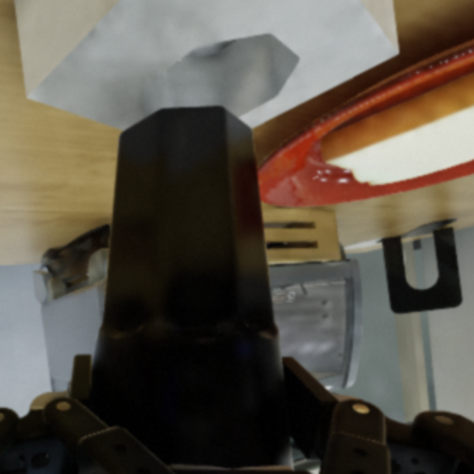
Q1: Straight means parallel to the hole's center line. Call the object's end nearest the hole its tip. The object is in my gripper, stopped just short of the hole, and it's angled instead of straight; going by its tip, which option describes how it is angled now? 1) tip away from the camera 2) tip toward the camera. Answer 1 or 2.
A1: 1
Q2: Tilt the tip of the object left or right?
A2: Left
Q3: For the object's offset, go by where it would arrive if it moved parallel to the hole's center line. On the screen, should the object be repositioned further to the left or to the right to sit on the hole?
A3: It should be repositioned further to the right.
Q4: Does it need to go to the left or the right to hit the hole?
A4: right
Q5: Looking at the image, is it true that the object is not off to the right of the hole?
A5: Yes
